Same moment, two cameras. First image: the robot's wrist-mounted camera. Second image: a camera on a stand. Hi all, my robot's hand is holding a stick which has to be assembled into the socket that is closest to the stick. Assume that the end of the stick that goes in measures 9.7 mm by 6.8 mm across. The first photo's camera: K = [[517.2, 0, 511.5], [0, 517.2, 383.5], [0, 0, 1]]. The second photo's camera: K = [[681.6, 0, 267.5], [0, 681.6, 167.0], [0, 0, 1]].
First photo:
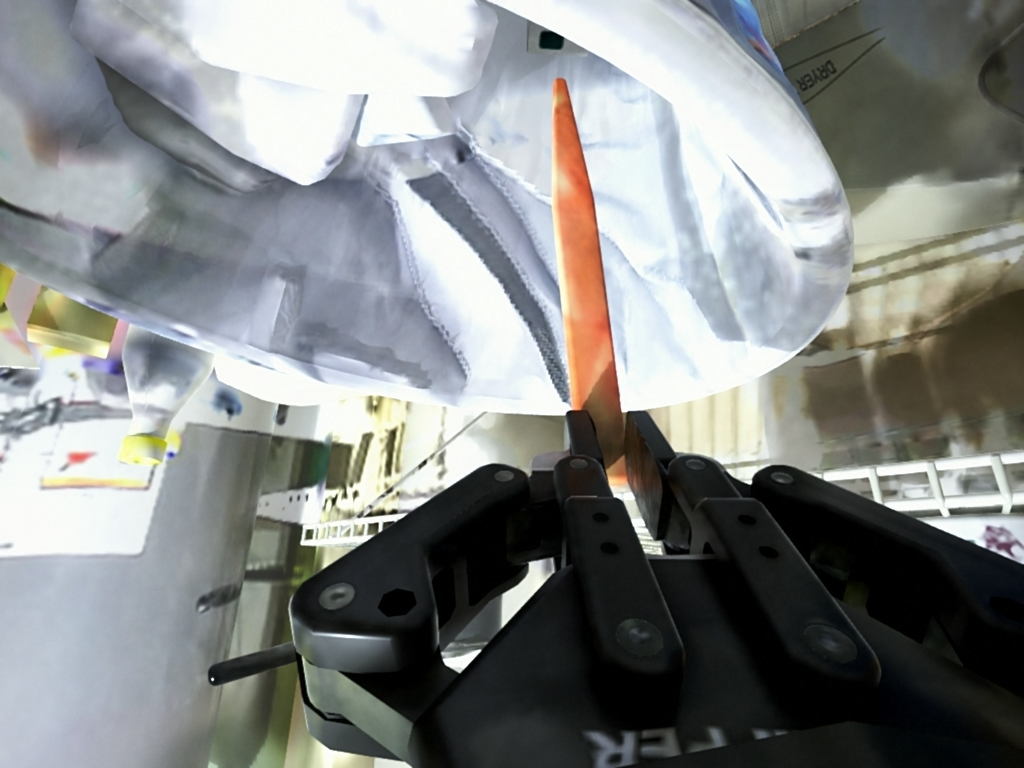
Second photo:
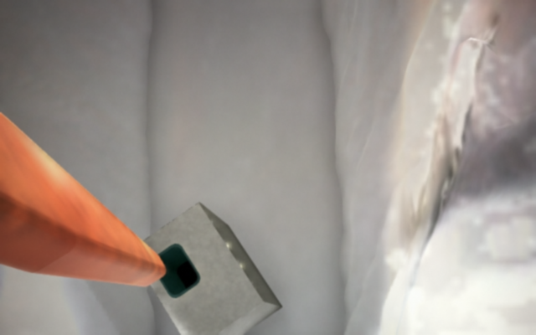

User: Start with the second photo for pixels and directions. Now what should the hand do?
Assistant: Swing the stick's tail end 6° left, pivoting on its leading end. Move the stick 2 mm left and 2 mm up in the image. Then guide it straight in.

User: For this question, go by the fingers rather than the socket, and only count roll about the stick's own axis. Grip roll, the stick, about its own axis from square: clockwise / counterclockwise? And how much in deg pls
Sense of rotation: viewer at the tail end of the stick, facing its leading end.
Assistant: clockwise, 5°

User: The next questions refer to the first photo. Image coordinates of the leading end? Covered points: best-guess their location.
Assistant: [559, 83]

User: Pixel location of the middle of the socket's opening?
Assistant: [551, 40]

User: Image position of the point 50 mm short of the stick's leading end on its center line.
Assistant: [566, 151]

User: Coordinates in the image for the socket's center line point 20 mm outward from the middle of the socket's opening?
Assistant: [552, 67]

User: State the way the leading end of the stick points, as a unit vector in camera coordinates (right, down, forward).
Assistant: [-0.03, -0.89, 0.45]

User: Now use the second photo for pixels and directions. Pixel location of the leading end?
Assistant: [150, 270]

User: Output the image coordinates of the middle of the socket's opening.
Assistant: [175, 270]

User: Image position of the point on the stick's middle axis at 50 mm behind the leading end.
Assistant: [93, 237]

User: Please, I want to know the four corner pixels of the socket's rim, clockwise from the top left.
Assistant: [151, 262], [177, 243], [200, 279], [173, 297]

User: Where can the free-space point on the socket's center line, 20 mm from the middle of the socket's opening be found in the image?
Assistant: [155, 264]

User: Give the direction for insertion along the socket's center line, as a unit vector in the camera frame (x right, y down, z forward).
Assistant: [0.12, 0.23, 0.97]

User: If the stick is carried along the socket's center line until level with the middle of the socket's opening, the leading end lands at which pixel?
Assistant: [184, 279]

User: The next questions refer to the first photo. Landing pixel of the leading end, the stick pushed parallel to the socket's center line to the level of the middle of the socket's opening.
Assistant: [558, 39]

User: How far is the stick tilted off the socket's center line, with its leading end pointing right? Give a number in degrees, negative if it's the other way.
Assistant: -3

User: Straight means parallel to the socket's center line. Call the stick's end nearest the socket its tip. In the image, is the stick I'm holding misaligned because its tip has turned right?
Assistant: No
